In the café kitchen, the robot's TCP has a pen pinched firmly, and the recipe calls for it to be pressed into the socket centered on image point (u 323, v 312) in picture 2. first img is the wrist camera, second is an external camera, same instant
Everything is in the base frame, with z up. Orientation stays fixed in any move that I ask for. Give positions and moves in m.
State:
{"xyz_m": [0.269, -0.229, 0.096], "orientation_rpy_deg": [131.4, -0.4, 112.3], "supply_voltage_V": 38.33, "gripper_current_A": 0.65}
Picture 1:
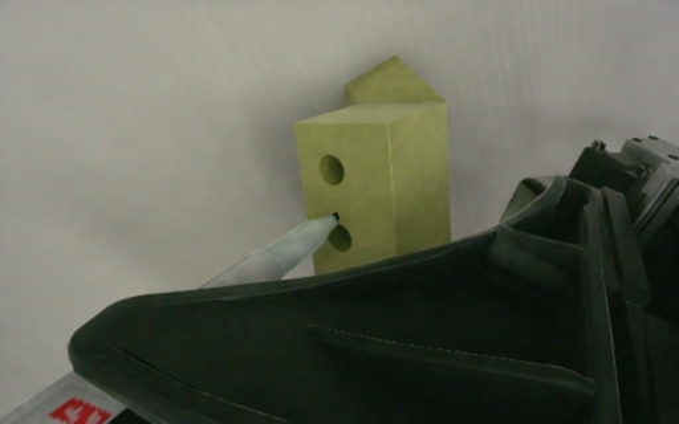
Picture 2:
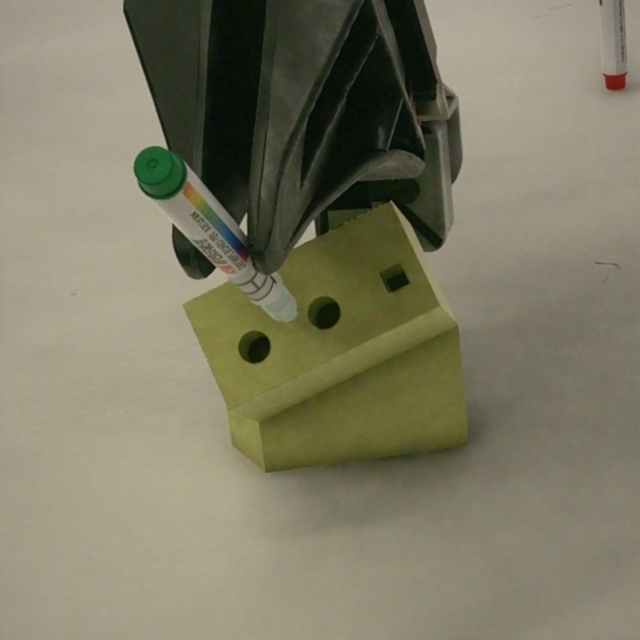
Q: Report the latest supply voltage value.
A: 38.33 V
